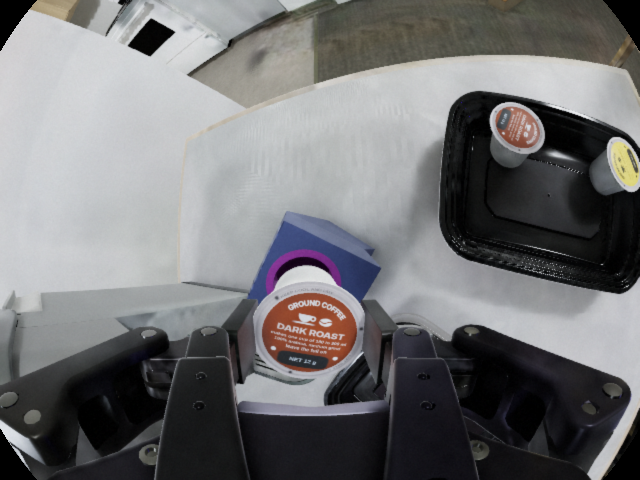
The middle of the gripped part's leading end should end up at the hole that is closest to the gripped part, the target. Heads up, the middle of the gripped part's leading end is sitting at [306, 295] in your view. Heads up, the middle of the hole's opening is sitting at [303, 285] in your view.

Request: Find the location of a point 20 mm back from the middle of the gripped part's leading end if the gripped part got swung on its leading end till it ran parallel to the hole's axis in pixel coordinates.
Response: [307, 311]
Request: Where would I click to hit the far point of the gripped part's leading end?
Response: [308, 322]
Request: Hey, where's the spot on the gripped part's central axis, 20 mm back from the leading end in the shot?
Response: [307, 310]
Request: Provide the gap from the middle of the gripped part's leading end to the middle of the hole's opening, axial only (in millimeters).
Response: 27
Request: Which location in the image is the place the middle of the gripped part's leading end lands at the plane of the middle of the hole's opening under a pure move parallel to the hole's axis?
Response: [304, 277]
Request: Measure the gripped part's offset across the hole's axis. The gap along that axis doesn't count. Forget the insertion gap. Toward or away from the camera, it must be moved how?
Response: Away from the camera
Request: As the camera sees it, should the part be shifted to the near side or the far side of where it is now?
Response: the far side
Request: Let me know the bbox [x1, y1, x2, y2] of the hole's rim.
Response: [273, 256, 333, 312]
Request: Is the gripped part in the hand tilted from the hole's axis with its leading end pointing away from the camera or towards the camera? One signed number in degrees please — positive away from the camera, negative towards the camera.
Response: +3
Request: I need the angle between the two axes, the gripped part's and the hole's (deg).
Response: 3
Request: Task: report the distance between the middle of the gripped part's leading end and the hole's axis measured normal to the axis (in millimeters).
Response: 6
